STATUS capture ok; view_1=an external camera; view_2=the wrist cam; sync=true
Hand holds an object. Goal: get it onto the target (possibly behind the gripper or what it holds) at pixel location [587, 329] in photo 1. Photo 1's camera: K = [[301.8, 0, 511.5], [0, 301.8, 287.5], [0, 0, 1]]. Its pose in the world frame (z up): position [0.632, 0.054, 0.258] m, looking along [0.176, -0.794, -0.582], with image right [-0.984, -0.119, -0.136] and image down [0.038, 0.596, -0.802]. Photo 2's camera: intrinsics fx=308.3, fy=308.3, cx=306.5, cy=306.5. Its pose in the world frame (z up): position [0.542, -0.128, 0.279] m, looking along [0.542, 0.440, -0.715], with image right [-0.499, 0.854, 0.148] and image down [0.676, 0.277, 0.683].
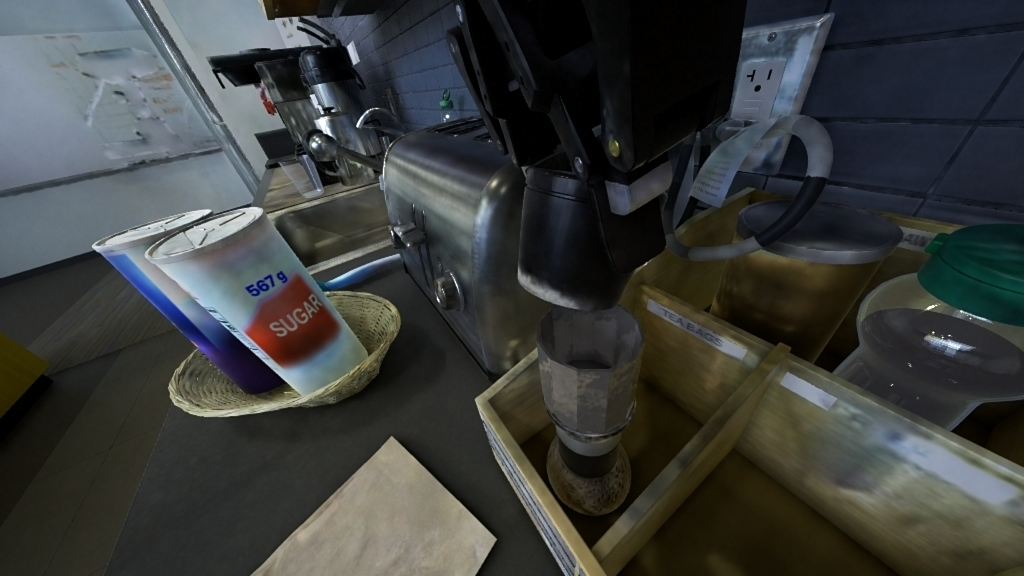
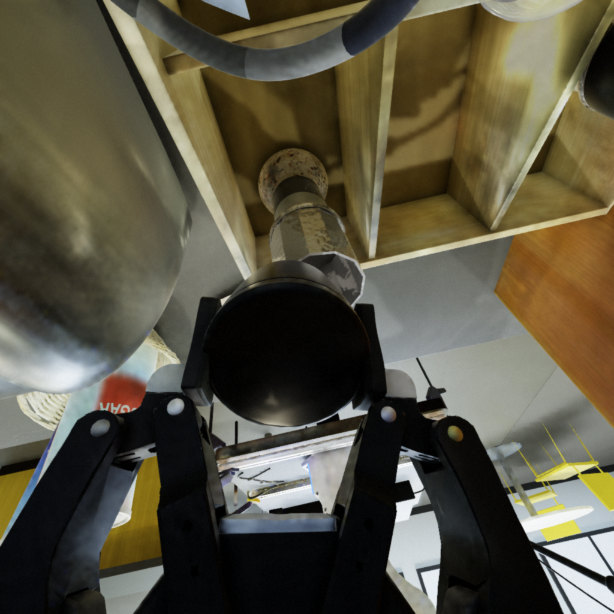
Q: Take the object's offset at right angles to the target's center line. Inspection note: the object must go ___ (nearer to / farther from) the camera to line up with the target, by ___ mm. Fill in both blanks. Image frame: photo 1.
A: Nearer to, 16.3 mm
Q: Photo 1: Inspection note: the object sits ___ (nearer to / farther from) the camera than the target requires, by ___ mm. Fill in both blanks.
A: Farther from, 16.3 mm
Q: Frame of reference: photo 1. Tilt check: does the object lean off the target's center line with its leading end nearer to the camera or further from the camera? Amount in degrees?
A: Nearer, 16°
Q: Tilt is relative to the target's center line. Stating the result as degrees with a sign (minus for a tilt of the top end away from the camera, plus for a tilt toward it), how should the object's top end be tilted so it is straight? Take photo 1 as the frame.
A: +16°
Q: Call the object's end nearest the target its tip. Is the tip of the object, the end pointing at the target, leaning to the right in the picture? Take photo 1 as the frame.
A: No
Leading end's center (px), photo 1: [567, 287]
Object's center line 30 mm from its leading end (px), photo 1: [583, 228]
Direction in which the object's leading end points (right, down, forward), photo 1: [-0.18, 0.91, 0.38]
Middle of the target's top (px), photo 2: [320, 290]
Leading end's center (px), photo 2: [288, 308]
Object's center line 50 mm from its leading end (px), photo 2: [288, 361]
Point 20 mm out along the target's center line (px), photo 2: [328, 316]
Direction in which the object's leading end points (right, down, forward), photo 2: [-0.06, -0.37, 0.93]
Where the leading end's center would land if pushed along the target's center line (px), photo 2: [286, 292]
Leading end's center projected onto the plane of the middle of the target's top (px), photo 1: [567, 307]
